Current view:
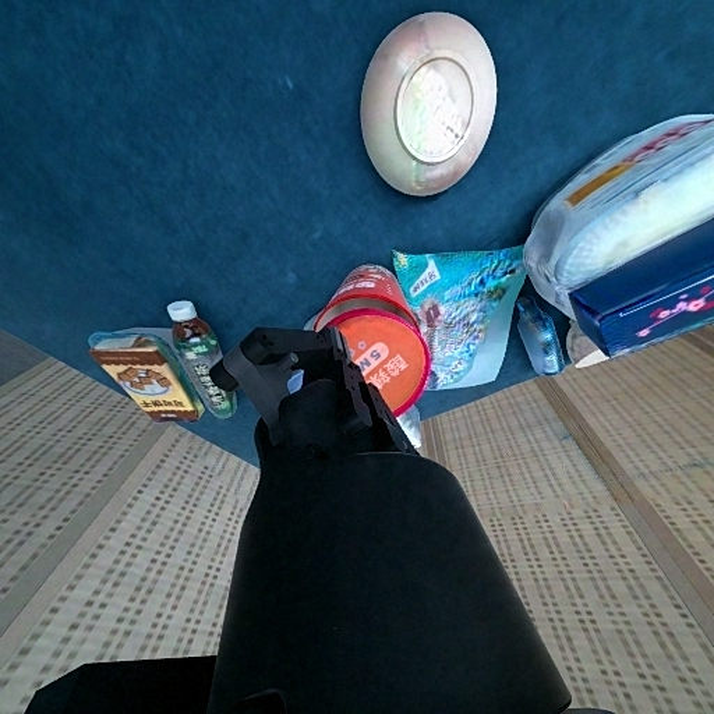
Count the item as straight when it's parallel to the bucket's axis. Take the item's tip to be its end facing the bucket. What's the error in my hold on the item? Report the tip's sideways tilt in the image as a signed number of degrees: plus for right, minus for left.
-19°
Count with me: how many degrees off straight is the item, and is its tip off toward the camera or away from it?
11 degrees, away from the camera.
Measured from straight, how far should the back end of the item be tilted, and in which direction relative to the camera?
11°, away from the camera
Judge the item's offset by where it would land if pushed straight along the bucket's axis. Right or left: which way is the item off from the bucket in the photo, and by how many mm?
Right, 3 mm
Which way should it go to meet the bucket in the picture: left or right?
Left
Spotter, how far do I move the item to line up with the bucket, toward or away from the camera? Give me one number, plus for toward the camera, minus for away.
+8 mm
